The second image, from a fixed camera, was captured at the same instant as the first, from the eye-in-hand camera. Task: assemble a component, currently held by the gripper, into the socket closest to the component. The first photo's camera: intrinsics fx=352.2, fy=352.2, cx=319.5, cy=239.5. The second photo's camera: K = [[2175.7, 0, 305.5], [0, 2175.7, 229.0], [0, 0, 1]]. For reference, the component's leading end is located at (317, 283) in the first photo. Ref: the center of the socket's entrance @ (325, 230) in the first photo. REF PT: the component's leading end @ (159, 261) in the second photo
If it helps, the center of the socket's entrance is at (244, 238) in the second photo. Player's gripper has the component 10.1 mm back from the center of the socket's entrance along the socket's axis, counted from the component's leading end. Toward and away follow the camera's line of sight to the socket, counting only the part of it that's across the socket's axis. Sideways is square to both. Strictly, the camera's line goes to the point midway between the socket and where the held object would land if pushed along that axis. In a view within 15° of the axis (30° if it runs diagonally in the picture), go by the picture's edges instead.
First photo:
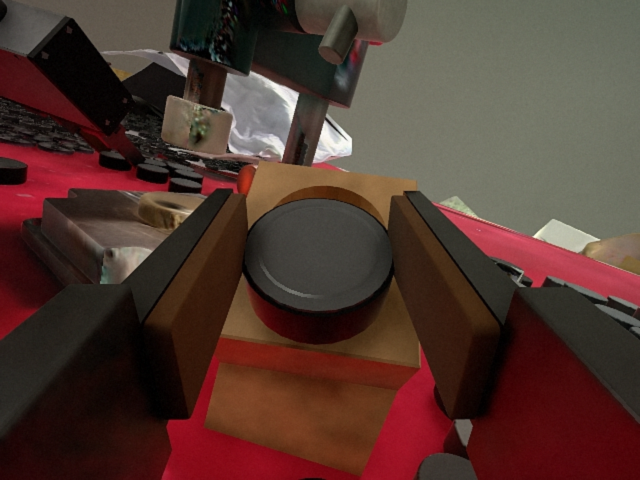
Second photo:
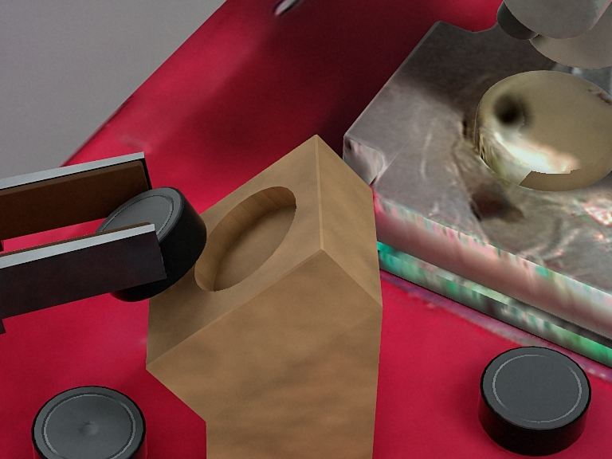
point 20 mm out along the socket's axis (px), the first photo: (329, 187)
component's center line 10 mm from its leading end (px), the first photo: (318, 258)
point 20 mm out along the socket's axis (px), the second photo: (199, 195)
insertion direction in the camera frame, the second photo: [0.63, 0.61, 0.47]
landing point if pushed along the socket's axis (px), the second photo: (182, 281)
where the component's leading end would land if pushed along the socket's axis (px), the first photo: (316, 300)
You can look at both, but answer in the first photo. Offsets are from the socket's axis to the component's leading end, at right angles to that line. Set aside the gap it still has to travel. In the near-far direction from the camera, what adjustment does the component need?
Move it farther from the camera.
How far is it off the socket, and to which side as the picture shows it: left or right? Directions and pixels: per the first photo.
1.1 mm to the left
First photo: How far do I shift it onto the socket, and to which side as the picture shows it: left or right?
1.1 mm to the right
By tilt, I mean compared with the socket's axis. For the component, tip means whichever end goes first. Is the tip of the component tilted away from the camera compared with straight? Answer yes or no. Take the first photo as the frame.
no
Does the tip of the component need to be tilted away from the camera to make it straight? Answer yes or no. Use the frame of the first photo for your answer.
yes
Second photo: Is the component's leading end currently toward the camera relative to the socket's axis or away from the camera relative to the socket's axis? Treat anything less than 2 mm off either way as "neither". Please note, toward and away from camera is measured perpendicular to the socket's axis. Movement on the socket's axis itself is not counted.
away
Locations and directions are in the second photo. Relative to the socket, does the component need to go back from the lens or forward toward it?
Forward toward the lens, 10.1 mm.
